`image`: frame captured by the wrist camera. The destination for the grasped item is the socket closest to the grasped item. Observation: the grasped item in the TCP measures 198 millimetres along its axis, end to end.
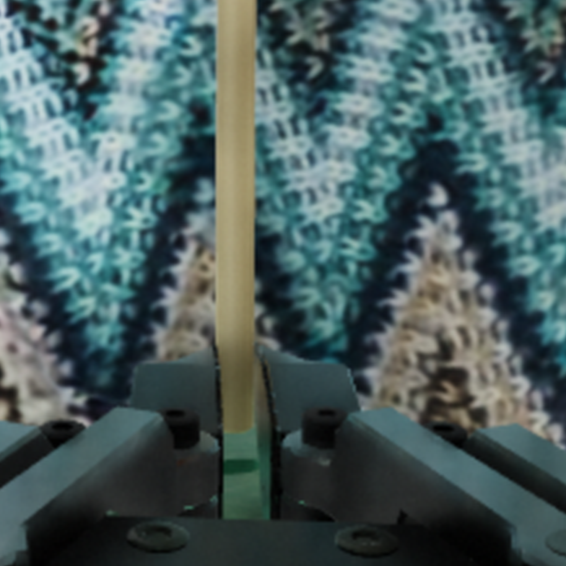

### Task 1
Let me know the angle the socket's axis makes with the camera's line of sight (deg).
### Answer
72
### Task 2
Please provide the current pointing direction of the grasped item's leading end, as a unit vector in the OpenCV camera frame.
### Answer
[-0.01, 1.00, -0.06]
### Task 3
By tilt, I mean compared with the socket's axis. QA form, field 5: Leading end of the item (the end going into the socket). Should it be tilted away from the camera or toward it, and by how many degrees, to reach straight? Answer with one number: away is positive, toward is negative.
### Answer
3°
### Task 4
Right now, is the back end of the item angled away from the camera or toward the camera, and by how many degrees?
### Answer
Away from the camera, 3 degrees
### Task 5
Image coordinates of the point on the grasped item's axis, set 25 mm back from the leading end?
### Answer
(235, 273)
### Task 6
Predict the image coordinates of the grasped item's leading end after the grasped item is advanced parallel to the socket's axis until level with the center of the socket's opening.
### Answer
(236, 459)
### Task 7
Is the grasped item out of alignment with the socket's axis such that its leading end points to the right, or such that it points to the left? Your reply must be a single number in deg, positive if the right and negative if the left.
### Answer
-5
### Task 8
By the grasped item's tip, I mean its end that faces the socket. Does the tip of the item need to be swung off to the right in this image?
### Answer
Yes.
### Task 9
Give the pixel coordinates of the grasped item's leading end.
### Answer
(234, 430)
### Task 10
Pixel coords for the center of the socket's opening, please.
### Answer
(236, 466)
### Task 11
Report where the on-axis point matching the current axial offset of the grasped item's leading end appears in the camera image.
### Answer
(234, 436)
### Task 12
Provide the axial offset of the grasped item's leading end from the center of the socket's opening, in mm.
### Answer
5
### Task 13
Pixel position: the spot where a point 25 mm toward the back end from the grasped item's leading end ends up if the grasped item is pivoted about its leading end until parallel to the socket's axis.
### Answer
(222, 275)
